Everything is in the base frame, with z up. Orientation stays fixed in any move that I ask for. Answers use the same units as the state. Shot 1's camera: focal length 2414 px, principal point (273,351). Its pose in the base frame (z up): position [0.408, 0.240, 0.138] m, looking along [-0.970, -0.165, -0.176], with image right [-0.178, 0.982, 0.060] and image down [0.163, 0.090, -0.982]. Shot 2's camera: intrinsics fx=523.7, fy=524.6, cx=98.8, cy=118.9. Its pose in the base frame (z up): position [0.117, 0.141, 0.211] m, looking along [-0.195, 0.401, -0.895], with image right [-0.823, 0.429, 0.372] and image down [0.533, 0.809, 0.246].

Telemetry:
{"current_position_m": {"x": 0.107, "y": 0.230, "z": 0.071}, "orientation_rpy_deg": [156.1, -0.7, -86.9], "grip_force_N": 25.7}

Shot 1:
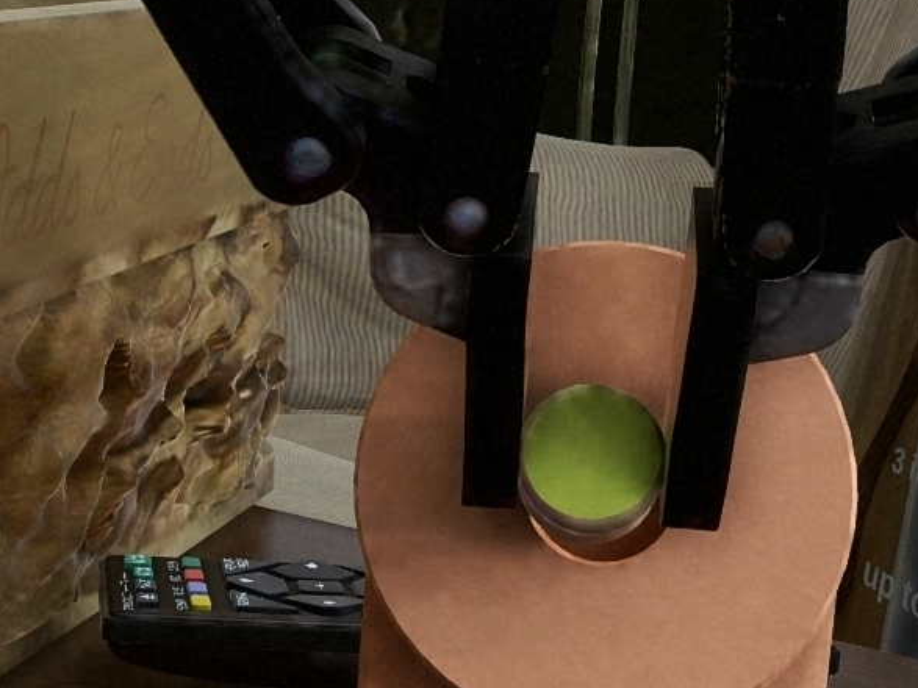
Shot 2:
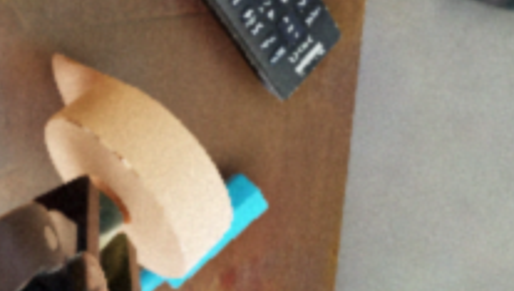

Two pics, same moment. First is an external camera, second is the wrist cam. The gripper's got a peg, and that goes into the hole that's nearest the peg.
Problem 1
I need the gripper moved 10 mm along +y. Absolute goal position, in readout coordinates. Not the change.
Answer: {"x": 0.107, "y": 0.240, "z": 0.071}
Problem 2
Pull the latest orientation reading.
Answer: [156.1, -0.7, -86.9]
